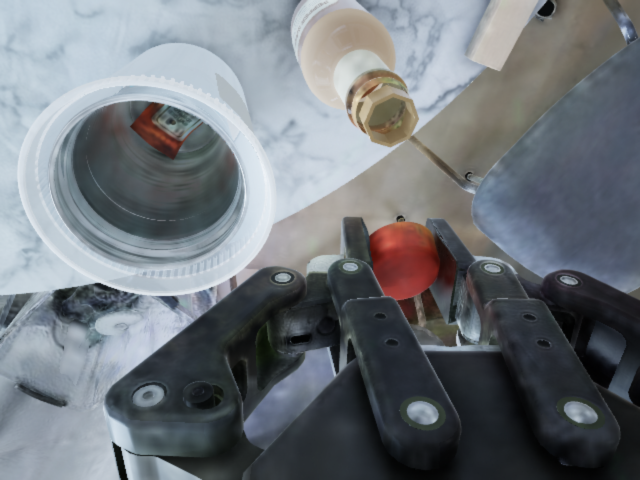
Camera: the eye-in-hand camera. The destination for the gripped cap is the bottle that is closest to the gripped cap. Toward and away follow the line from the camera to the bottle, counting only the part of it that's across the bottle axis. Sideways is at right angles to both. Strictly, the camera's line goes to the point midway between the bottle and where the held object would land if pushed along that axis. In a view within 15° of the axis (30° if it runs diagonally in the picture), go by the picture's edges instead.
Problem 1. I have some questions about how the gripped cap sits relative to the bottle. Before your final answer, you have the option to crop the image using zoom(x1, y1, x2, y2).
zoom(280, 60, 590, 370)
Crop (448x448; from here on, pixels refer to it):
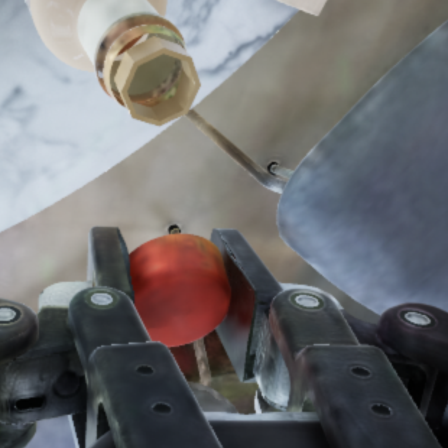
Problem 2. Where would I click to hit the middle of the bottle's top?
[161, 88]
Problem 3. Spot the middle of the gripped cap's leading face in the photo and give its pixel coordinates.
[169, 273]
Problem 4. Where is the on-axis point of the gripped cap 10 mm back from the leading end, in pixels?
[176, 301]
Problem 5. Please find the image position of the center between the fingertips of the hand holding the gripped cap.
[160, 261]
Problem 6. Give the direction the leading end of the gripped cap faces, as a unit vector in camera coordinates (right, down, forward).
[-0.05, -0.62, 0.78]
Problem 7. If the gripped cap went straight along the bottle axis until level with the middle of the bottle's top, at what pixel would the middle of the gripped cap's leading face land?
[133, 195]
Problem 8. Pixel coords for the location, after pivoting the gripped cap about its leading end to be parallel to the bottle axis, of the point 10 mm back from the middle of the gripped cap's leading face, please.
[181, 299]
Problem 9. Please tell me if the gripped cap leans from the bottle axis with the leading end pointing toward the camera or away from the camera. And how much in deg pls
toward, 1°
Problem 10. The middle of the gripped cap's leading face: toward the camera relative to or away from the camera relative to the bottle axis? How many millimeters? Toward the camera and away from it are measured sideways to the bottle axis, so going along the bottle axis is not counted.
away, 24.3 mm
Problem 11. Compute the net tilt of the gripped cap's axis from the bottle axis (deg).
6°
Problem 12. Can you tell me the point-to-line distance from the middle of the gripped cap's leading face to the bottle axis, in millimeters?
32.0 mm
